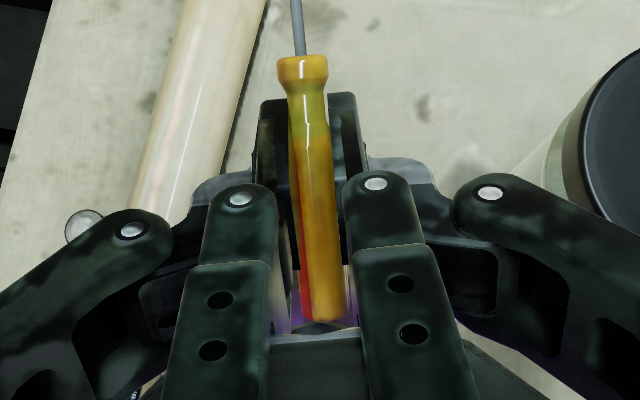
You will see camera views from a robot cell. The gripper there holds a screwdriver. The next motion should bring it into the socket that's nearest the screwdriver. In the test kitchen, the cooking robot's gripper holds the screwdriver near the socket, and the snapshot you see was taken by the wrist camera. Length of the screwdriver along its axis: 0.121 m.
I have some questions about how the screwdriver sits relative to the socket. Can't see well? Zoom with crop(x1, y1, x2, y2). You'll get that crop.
crop(160, 120, 440, 400)
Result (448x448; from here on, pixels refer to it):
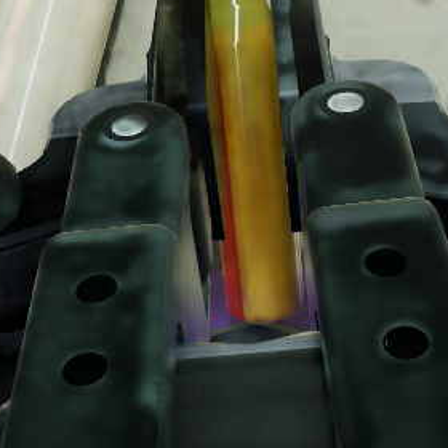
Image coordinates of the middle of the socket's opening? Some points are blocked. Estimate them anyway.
(249, 350)
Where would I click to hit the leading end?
(266, 311)
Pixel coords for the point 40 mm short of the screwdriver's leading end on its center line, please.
(240, 46)
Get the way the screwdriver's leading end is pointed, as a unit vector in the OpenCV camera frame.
[0.09, 0.97, 0.22]
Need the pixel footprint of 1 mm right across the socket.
6.8
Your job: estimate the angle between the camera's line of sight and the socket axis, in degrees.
59 degrees
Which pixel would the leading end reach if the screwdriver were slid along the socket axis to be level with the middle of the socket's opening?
(268, 332)
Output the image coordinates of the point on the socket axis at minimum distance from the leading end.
(247, 328)
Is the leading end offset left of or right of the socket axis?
Right
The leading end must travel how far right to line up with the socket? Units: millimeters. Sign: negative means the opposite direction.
-3.1
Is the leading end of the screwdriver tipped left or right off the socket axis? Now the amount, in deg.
0 degrees
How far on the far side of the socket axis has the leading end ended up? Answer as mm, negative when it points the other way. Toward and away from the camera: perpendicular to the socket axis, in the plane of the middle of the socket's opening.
4.6
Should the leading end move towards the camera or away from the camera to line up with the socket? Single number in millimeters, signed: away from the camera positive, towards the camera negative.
-4.6
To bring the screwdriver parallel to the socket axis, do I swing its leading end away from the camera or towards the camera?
Away
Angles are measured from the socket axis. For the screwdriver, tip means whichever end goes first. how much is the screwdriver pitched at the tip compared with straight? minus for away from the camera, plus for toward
+7°
